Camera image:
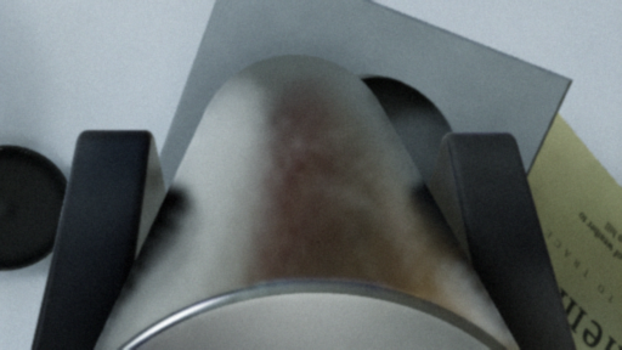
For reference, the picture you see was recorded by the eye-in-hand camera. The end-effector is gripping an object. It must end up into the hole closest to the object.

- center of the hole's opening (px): [362, 172]
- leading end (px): [294, 151]
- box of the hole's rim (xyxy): [269, 74, 460, 267]
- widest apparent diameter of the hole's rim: 195 px
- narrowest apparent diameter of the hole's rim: 190 px
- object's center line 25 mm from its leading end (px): [297, 206]
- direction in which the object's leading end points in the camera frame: [-0.03, -0.31, 0.95]
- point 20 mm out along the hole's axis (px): [339, 185]
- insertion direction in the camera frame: [0.24, -0.10, 0.97]
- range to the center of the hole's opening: 12.5 cm
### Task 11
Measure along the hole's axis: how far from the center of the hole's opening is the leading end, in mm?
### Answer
Can't tell exactly from nearly end-on: probably 6 to 19 mm. A look from the side would settle it.
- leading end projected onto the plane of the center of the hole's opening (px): [311, 147]
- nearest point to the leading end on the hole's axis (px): [350, 179]
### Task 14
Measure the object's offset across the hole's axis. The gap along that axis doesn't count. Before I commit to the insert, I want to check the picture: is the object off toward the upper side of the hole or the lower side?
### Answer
It's off toward the upper side in the picture.
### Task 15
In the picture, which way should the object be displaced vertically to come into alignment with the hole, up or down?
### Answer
Down
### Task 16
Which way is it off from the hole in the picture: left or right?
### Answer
Left
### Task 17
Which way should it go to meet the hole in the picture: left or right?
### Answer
Right
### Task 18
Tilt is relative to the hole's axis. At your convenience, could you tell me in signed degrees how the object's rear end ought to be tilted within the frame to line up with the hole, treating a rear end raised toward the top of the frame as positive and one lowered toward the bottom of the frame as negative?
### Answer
+12°
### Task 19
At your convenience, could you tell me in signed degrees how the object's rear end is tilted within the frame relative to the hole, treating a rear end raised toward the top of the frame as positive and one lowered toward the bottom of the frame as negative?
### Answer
-12°
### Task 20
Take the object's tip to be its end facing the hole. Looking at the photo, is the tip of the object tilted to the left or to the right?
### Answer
To the left.
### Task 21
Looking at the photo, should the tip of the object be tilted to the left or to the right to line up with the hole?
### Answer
To the right.
